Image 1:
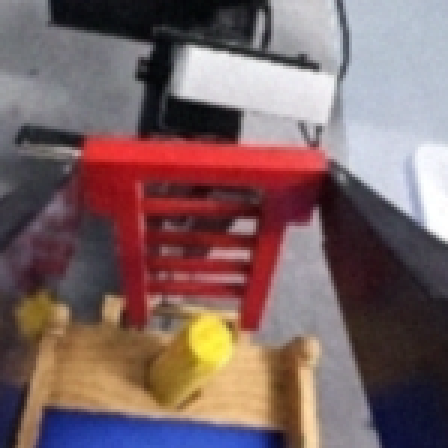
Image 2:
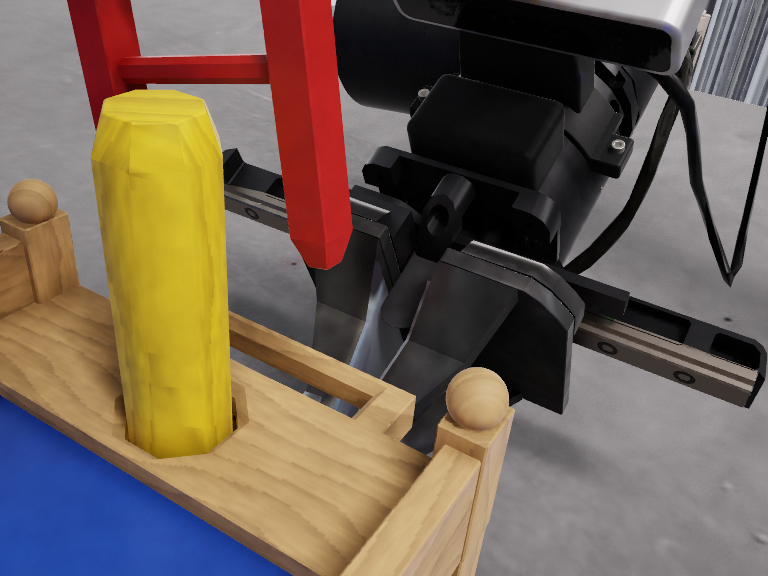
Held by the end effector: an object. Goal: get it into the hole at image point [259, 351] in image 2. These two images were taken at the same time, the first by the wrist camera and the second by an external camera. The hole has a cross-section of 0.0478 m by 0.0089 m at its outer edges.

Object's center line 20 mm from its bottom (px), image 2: [209, 129]
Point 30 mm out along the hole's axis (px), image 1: [195, 296]
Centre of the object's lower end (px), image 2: [229, 250]
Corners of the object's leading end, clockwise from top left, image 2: [128, 240], [148, 232], [346, 261], [328, 272]
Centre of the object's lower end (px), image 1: [193, 323]
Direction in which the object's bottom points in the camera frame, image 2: [0.07, 0.92, 0.38]
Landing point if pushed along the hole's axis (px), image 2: [233, 373]
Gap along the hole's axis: 26 mm
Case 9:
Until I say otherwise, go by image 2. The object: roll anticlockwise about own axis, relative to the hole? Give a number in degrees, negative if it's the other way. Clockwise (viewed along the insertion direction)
-0.1
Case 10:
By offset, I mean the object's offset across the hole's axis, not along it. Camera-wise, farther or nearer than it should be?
Nearer
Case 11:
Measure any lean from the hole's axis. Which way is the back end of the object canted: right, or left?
It's canted left.
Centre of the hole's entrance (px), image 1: [177, 321]
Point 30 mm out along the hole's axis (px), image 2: [258, 211]
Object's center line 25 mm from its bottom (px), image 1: [195, 293]
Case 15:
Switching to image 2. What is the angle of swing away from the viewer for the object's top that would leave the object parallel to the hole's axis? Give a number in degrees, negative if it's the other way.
-11.4
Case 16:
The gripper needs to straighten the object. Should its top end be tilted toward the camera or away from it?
toward
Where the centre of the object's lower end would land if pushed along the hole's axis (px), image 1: [177, 343]
